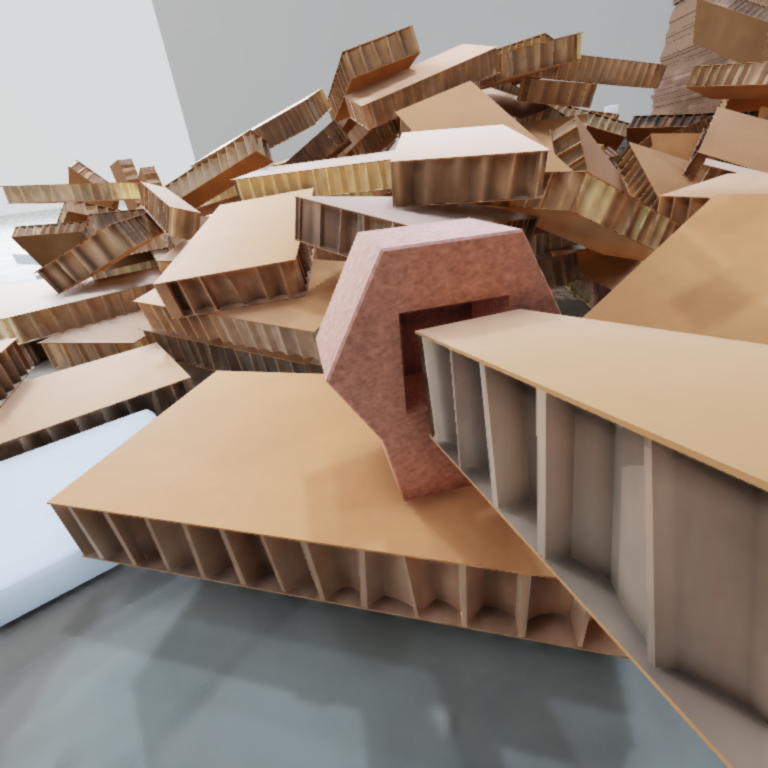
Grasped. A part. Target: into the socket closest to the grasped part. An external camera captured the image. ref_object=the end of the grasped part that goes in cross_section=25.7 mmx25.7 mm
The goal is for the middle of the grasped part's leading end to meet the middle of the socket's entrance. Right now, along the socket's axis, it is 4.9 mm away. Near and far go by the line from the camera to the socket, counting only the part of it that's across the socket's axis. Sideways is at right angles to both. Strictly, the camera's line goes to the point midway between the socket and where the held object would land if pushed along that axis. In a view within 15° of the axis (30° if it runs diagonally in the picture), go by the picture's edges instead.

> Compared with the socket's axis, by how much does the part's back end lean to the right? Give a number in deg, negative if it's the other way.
8

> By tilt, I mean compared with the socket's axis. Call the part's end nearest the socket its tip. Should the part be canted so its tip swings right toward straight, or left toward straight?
Right

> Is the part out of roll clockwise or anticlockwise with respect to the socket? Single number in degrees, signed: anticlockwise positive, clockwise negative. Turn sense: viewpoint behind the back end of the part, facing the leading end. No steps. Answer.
1

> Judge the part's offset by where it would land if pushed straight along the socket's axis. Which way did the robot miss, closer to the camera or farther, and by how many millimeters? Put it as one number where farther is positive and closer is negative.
+3.6 mm

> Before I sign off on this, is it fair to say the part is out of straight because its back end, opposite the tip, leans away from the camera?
No

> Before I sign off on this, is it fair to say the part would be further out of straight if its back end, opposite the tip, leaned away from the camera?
No
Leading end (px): [474, 373]
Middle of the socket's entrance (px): [455, 357]
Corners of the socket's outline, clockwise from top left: [398, 313], [509, 294], [503, 394], [406, 414]
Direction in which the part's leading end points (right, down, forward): [-0.23, -0.25, 0.94]
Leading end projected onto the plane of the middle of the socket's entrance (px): [465, 365]
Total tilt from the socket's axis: 12°
